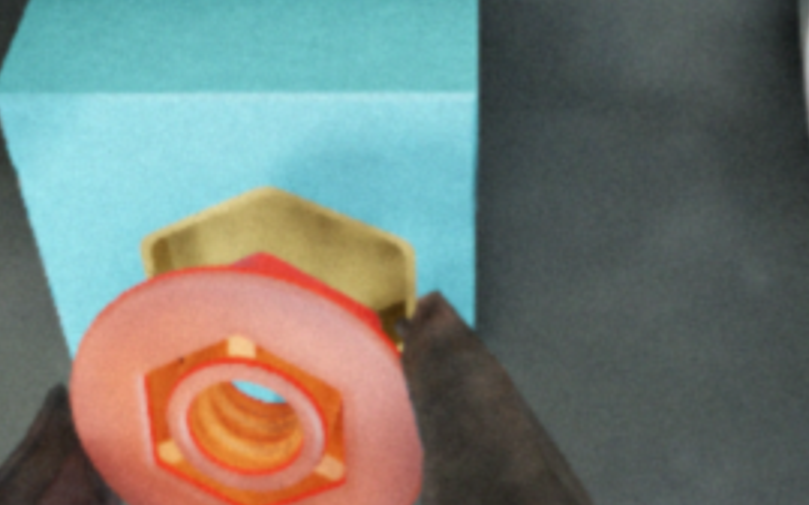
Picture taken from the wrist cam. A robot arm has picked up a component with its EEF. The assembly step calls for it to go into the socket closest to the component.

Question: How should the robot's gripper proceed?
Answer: Tilt the component's rear end 7° right and 13° farther from the camera, pivoting on its leading end. Move the component 9.4 mm farther from the camera. Then guide it straight in.
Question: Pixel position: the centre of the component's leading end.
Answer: (270, 357)
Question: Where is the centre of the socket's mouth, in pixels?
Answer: (280, 294)
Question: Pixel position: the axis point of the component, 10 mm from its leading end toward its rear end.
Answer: (249, 416)
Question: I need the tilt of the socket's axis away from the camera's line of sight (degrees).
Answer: 48
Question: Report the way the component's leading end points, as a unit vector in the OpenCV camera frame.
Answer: [0.22, -0.50, 0.84]
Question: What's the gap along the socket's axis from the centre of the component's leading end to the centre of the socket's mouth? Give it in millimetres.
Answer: 17.5 mm
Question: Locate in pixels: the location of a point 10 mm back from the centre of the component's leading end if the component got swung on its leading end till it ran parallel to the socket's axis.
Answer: (259, 434)
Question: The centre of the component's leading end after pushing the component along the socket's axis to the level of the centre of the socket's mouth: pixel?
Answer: (287, 240)
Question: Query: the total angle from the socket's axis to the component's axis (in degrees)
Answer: 15
